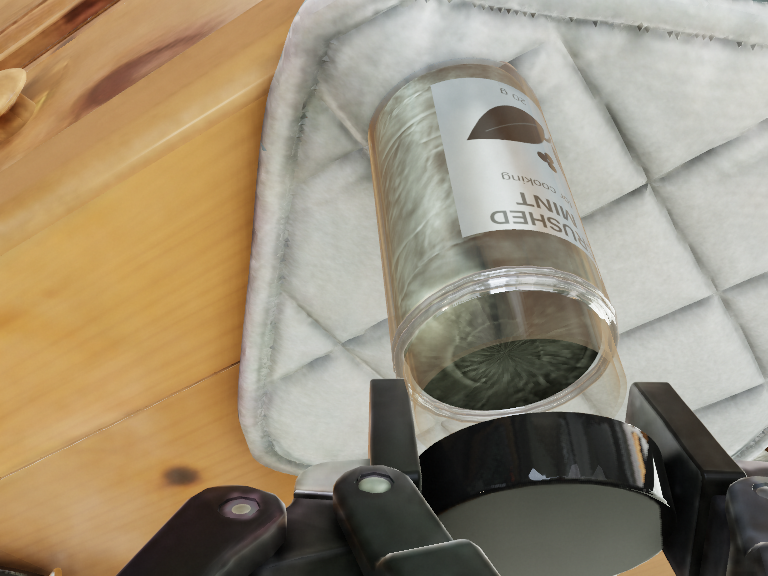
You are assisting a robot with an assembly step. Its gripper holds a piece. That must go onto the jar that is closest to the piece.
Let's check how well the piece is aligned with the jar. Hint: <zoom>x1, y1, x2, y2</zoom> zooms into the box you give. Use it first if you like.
<zoom>280, 146, 710, 576</zoom>
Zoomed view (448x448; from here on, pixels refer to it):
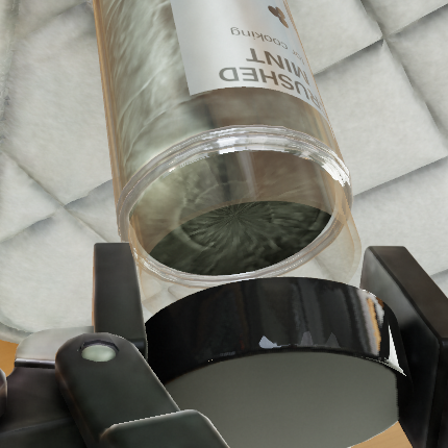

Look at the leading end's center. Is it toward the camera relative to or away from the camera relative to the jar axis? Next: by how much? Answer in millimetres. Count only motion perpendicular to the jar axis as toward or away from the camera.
Away, 5.5 mm

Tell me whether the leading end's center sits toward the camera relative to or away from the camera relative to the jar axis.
Away

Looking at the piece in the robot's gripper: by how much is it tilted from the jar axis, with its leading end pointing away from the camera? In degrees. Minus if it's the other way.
-3
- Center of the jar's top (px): (247, 271)
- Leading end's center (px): (263, 344)
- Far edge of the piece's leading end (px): (276, 398)
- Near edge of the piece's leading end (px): (247, 278)
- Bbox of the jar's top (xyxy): [133, 197, 361, 333]
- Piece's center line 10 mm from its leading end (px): (271, 400)
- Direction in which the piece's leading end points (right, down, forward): [-0.02, -0.77, 0.64]
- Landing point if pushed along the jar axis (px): (250, 288)
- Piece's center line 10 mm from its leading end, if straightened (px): (275, 398)
